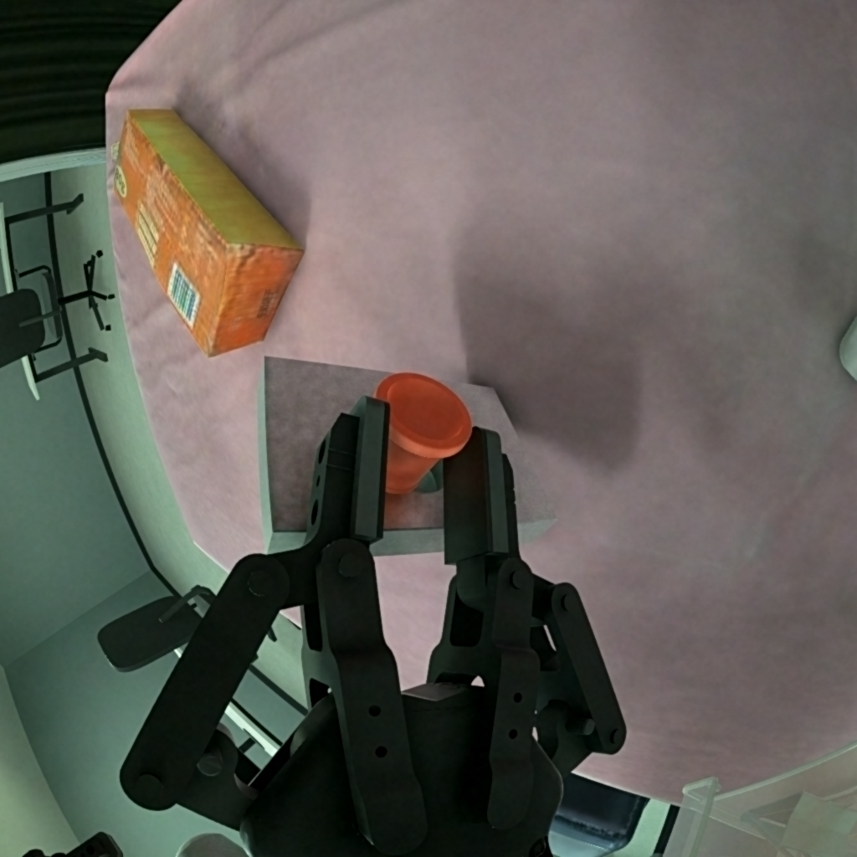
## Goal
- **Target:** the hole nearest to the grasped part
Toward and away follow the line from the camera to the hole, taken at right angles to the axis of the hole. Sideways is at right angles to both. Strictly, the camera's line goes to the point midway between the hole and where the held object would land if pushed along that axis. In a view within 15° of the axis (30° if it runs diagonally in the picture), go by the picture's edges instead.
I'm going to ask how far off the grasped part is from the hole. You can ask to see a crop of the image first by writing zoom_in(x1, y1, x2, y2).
zoom_in(290, 380, 490, 580)
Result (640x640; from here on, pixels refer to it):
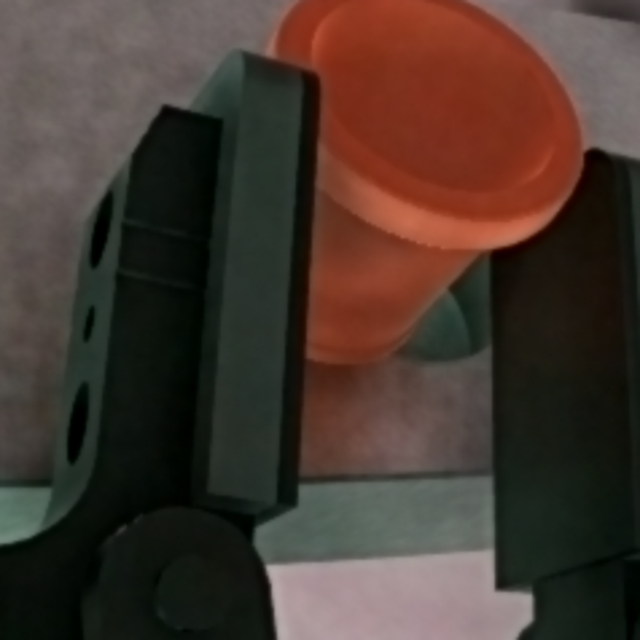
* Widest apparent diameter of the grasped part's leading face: 204 px
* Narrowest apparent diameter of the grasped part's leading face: 150 px
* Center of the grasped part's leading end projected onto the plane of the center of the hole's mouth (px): (316, 291)
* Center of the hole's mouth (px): (403, 259)
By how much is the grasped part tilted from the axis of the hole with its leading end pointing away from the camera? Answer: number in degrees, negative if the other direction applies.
0.9
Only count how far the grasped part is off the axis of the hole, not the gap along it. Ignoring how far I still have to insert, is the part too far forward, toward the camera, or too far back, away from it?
It's too far forward.
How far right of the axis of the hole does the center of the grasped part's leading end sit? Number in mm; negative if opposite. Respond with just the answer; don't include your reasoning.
-6.1
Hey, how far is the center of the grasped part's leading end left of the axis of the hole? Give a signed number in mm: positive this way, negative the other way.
6.1
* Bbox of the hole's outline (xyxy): [287, 165, 512, 362]
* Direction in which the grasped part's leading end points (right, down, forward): [-0.40, 0.64, 0.65]
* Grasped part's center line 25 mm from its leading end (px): (417, 122)
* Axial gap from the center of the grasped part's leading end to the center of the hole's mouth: 1.9 mm
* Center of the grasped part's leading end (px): (322, 281)
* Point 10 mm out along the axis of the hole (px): (440, 202)
